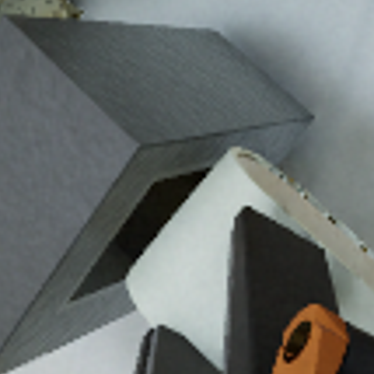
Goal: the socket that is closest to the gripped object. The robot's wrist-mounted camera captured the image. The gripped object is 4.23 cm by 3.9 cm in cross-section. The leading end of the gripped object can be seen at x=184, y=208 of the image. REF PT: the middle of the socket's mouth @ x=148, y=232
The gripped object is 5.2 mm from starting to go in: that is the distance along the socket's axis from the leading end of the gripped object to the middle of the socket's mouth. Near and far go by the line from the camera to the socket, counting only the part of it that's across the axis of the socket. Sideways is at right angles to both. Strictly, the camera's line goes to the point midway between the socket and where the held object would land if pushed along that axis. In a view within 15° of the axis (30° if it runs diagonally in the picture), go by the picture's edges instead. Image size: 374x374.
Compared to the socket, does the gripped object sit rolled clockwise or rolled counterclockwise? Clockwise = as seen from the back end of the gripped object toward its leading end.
Clockwise

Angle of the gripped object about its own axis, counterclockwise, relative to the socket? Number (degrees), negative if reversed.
-9

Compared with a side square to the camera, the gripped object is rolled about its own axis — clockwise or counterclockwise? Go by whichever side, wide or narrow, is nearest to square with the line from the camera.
Counterclockwise

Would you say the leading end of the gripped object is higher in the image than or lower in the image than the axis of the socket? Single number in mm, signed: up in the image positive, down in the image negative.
11.0

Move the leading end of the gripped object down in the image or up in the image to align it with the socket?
Down

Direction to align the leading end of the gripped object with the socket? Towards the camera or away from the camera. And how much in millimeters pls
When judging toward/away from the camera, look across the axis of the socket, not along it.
Hard to tell from this view: somewhere between 6.0 mm away and 21.0 mm away. I'd look again from closer, or from another side.

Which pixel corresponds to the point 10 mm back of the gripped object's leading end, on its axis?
x=212, y=235

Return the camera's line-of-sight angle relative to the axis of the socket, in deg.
75

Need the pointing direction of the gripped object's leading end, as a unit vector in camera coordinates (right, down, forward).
[-0.71, -0.64, 0.28]

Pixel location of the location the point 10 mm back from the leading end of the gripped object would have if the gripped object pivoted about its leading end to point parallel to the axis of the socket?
x=211, y=235

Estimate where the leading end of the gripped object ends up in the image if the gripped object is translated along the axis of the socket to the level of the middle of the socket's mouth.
x=169, y=195

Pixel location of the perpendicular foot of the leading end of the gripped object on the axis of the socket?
x=161, y=245
